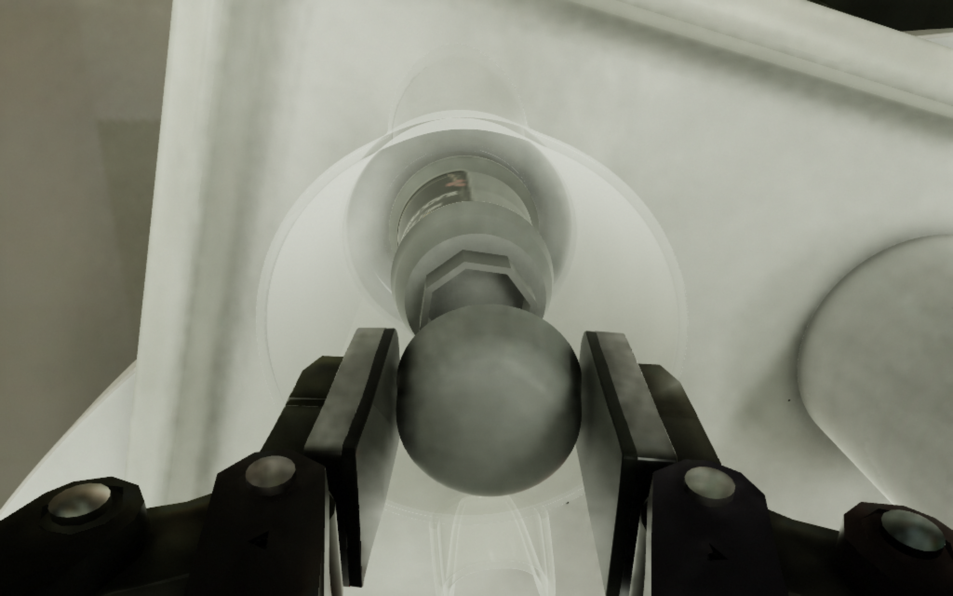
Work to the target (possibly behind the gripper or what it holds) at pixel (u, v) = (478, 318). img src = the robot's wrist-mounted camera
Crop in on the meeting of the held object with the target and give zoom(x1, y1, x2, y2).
zoom(320, 180, 650, 510)
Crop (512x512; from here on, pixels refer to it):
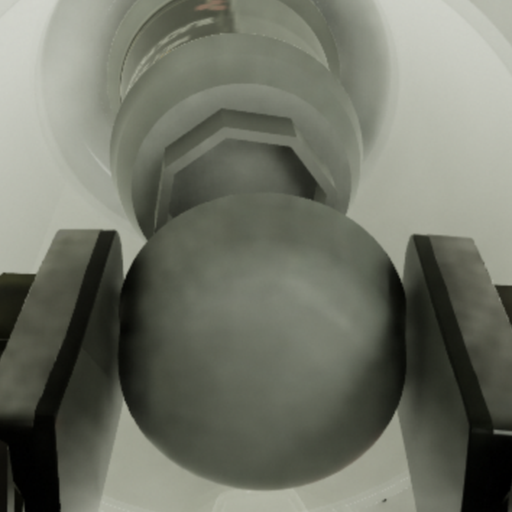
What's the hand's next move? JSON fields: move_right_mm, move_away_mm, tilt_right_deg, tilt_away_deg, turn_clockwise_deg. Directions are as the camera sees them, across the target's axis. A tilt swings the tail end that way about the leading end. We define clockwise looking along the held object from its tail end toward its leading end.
{"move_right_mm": 0.1, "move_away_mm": 0.0, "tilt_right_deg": 5, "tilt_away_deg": -1, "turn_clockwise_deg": 0}
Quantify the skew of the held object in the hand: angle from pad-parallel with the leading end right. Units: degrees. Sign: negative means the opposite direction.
0
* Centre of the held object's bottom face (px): (262, 324)
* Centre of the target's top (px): (245, 214)
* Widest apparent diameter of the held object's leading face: 289 px
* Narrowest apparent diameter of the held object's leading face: 249 px
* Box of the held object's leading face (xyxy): [118, 193, 407, 442]
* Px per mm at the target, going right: 7.5
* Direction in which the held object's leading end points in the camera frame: [0.03, -0.40, 0.92]
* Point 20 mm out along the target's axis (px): (256, 280)
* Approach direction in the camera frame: [-0.06, -0.36, 0.93]
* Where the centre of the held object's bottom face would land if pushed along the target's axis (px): (244, 214)
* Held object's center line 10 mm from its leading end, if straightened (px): (270, 373)
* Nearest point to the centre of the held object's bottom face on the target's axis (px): (263, 324)
